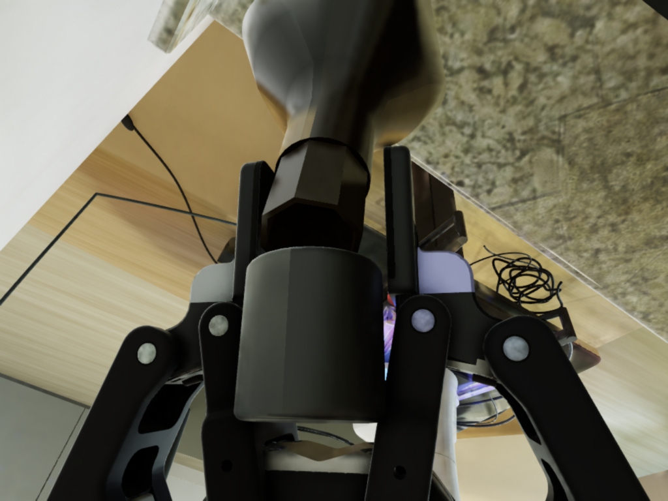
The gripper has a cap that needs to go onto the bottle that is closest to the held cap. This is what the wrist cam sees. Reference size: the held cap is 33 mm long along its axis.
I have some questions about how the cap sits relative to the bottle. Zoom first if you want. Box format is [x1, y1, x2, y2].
[140, 141, 500, 501]
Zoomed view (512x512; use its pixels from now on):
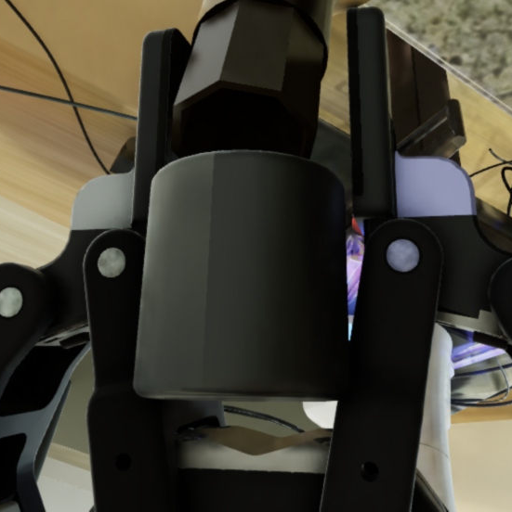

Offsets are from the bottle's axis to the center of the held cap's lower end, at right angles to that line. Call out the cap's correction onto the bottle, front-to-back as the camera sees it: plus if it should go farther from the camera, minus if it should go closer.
-2 mm

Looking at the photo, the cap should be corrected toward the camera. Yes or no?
Yes

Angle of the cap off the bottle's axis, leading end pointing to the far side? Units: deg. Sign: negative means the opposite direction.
-24

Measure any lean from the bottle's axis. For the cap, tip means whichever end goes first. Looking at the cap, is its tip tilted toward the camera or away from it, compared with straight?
toward

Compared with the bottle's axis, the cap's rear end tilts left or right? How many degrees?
Right, 8°

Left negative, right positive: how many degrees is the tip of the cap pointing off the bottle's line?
-8°
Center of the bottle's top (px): (241, 140)
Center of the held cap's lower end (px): (248, 182)
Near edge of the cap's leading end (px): (263, 146)
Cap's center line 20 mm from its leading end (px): (244, 307)
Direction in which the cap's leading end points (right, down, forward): [0.01, -0.93, 0.37]
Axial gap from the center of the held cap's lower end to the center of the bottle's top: 0.8 cm
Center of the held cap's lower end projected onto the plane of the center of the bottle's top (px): (254, 151)
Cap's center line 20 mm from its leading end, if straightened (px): (230, 283)
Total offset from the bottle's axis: 0.3 cm
